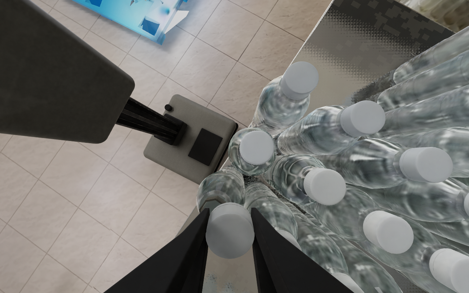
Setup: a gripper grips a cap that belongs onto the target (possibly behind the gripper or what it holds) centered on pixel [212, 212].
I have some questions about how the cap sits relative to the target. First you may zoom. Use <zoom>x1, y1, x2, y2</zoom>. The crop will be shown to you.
<zoom>180, 180, 290, 290</zoom>
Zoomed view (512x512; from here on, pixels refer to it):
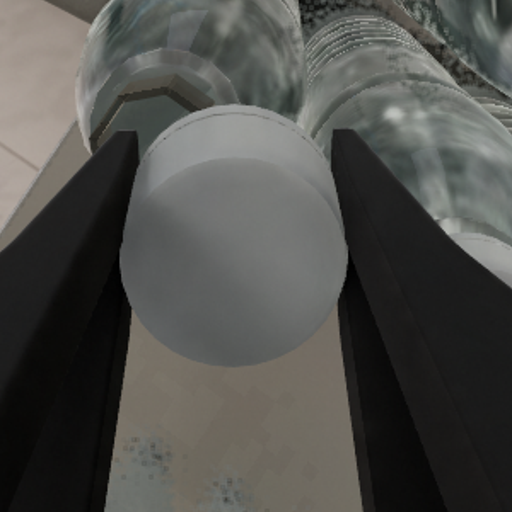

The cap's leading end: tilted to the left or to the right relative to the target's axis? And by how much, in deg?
7 degrees left

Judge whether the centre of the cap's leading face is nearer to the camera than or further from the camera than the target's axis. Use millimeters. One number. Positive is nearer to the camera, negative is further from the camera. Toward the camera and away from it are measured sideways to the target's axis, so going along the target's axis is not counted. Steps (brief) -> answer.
Leading end at (233, 200), target at (153, 152)
Gap along the axis ≈ 26.6 mm
Pushed straight on, it lands at (243, 142)
Its miss has a component of 41.1 px nearer to the camera
Scale that way ≈ 5.88 px/mm
Offset = 41.1 / 5.88 = 7.0 mm
Answer: 7.0

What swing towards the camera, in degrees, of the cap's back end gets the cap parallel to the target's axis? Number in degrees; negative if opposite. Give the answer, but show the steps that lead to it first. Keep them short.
Leading end at (233, 200)
10 mm back along its center line: (234, 244)
If it were straight, that would be at (228, 230)
The difference has a component of 12.2 px further from the camera
At about 8.11 px/mm, that's 12.2 / 8.11 = 1.5 mm
Its back end leans asin(1.5 / 10) = 9° that way, so its leading end points nearer to the camera
Answer: 9

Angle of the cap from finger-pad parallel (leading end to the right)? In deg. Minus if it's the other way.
-1

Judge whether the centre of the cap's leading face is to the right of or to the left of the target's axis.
right

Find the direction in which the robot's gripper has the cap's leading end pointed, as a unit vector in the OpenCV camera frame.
[-0.03, -0.10, 0.99]

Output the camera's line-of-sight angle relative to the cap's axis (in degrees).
31

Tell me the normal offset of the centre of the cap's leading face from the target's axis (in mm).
15.8
